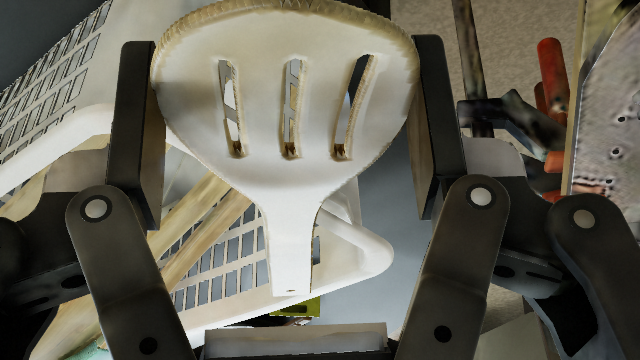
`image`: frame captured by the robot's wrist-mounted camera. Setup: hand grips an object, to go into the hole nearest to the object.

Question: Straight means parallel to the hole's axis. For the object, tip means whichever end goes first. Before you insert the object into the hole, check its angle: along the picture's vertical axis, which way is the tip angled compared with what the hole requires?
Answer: Down
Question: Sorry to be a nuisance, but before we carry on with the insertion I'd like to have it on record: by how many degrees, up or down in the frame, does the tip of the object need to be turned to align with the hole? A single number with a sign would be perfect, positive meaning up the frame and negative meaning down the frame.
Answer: +8°
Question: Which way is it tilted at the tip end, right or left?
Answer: left
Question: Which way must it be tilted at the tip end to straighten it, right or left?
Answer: right
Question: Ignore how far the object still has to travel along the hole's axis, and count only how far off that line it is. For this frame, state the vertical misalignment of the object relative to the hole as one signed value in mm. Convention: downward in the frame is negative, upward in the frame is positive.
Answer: +10.4 mm
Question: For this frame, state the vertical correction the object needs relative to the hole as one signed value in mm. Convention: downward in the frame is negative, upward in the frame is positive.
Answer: -10.4 mm
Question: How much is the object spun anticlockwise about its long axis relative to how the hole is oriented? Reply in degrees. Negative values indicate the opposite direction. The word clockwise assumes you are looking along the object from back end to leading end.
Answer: +5
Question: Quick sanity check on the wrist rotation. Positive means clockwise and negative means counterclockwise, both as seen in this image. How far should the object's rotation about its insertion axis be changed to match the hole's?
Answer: 5°
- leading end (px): x=290, y=290
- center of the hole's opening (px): x=293, y=308
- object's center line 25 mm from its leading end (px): x=290, y=283
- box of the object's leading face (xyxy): [270, 284, 309, 296]
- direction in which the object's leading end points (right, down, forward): [-0.05, 0.32, 0.95]
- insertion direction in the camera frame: [-0.02, 0.18, 0.98]
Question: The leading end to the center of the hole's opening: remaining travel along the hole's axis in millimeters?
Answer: Can't tell exactly when looking along the axis: about 180 to 244 mm. A side view would help.
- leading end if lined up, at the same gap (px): x=285, y=308
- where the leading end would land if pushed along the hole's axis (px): x=296, y=296
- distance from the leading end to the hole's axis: 10.7 mm
